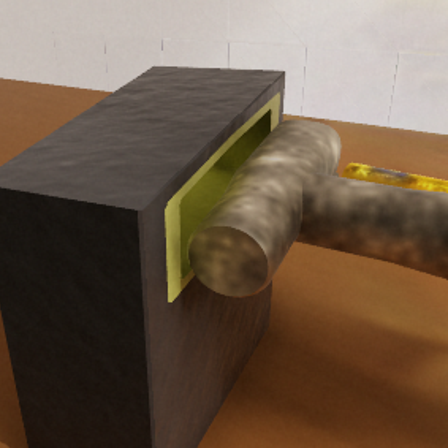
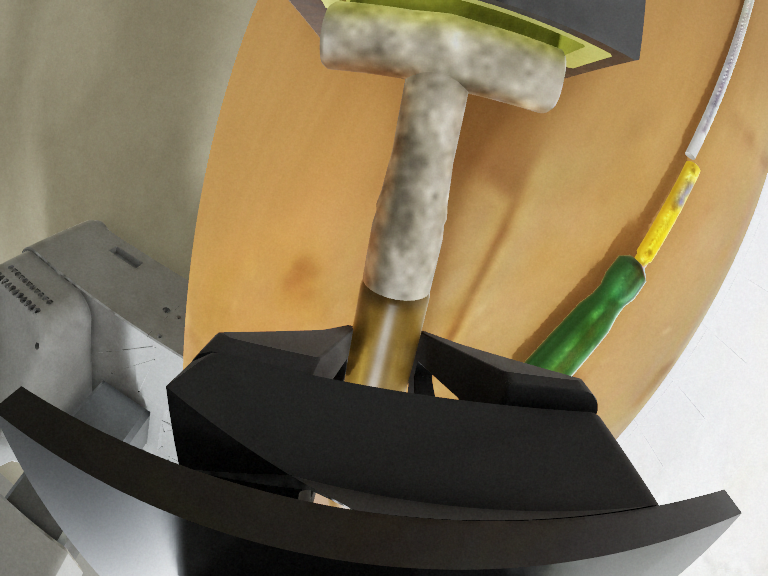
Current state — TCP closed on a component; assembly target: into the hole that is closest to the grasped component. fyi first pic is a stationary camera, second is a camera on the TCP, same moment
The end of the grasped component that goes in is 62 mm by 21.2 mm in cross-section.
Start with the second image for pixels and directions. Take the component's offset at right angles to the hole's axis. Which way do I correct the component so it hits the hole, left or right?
right
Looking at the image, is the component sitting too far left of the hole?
Yes
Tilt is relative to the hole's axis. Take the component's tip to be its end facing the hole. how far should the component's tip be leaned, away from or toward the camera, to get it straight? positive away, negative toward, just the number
+4°
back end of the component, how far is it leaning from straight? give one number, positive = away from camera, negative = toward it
+4°
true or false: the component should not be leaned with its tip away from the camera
false
